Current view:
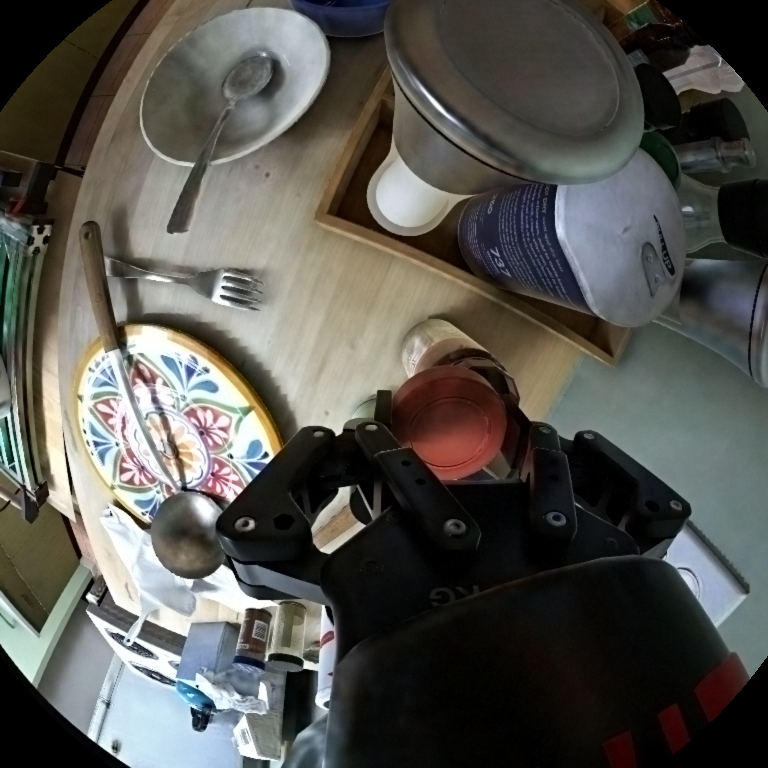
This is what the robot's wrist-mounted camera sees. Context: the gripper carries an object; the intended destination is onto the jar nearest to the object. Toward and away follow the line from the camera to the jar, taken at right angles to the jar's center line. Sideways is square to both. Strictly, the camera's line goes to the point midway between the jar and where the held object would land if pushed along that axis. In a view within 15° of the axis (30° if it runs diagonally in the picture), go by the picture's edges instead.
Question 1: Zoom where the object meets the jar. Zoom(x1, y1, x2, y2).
zoom(270, 300, 560, 590)
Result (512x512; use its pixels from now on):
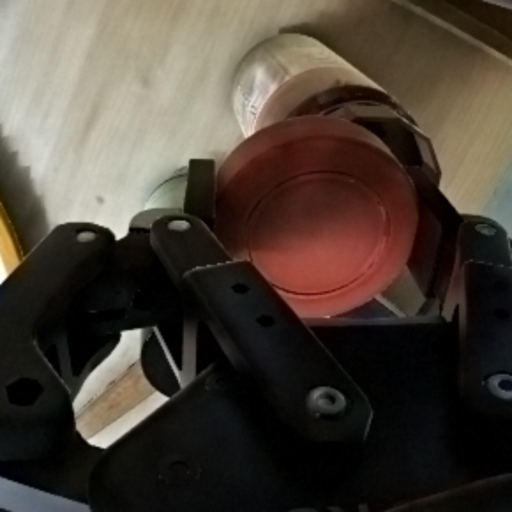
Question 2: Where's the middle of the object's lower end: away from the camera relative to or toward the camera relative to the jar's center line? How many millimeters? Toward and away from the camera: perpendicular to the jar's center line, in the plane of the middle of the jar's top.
Toward, 12 mm
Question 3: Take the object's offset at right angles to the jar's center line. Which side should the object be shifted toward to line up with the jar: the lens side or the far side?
the far side
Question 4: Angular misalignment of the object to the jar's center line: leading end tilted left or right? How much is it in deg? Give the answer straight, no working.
Right, 4°
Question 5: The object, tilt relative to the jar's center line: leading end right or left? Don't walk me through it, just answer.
Right
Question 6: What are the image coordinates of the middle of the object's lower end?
(308, 209)
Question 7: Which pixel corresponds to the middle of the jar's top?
(367, 193)
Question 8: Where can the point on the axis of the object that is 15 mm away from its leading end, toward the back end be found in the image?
(317, 239)
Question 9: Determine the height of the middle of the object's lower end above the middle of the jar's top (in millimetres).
9 mm
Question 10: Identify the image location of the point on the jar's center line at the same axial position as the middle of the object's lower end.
(378, 207)
